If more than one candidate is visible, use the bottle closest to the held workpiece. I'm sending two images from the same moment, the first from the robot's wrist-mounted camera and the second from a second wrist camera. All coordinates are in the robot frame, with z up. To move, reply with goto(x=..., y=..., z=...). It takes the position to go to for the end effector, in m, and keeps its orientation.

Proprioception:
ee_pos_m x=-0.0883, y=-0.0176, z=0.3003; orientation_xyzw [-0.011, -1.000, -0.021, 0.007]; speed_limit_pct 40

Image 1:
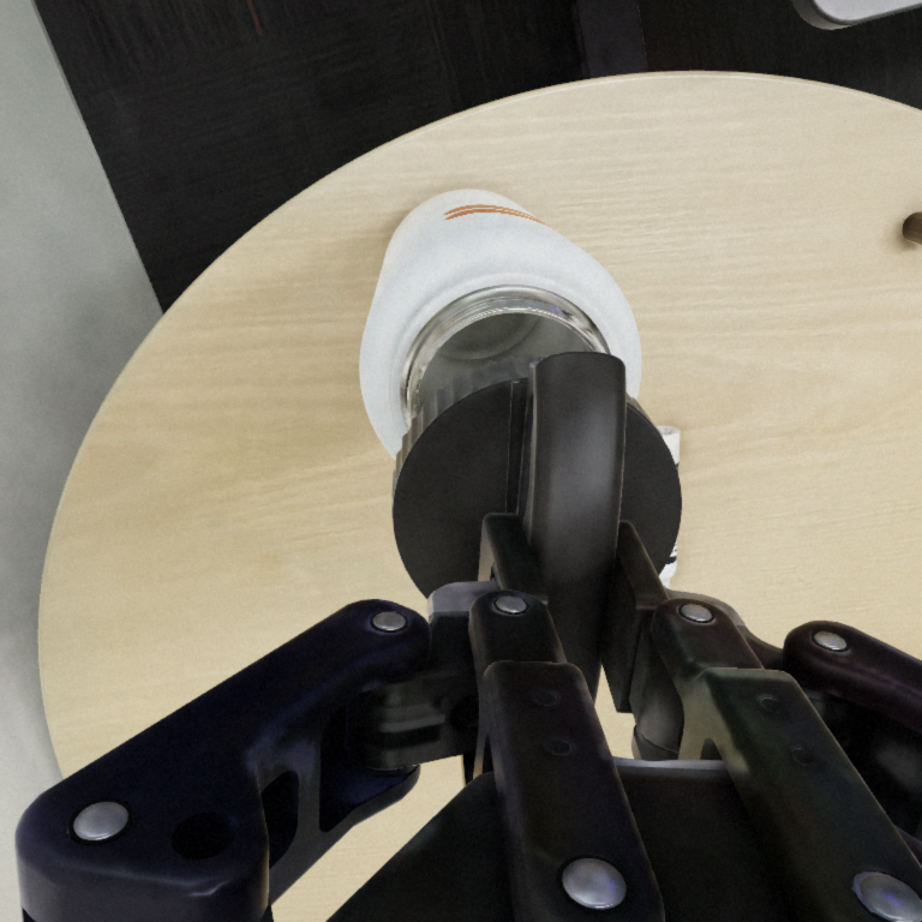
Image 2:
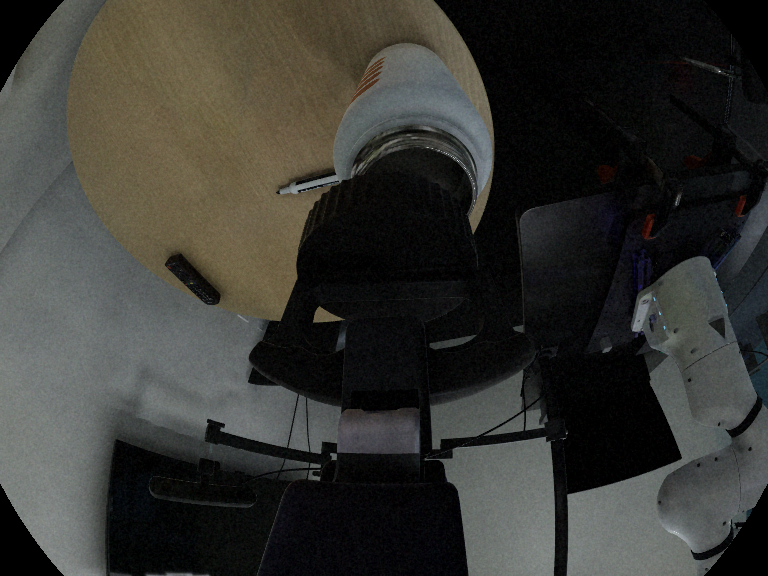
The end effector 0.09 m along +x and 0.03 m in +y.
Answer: goto(x=0.0017, y=0.0124, z=0.3003)

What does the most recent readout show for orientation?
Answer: [-0.011, -1.000, -0.021, 0.007]
